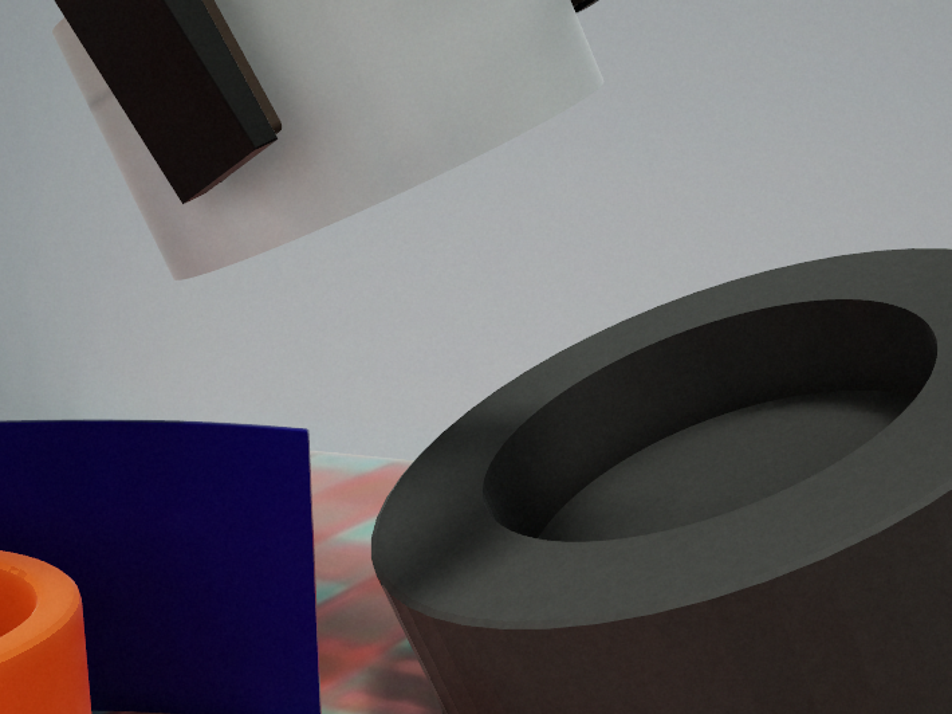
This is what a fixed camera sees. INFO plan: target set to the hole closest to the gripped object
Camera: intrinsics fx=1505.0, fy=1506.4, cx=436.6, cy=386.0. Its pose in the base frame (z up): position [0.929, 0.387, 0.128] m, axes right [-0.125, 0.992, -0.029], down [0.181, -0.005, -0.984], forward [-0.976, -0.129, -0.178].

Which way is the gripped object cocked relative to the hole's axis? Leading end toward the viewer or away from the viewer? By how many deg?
Toward, 6 degrees
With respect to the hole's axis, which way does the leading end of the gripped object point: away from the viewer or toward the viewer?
Toward
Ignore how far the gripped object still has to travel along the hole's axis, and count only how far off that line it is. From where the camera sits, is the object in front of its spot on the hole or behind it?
behind
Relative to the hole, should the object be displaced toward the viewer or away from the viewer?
Toward the viewer
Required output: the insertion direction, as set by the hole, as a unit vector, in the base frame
[-0.19, 0.35, -0.92]
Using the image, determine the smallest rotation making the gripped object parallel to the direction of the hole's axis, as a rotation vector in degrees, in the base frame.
[-1, 5, 2]
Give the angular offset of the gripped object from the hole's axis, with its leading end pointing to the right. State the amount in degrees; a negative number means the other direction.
1
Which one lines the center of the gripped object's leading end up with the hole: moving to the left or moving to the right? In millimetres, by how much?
Right, 34.7 mm
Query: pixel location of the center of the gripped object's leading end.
(386, 178)
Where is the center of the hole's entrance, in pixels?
(699, 410)
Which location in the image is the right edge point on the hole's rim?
(922, 318)
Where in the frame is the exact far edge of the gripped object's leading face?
(393, 159)
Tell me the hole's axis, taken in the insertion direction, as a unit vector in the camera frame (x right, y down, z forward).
[0.39, 0.87, 0.31]
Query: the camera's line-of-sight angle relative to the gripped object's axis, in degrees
86 degrees
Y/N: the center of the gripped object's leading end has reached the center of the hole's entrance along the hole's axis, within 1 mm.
No
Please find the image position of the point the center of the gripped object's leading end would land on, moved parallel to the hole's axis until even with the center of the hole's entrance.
(517, 472)
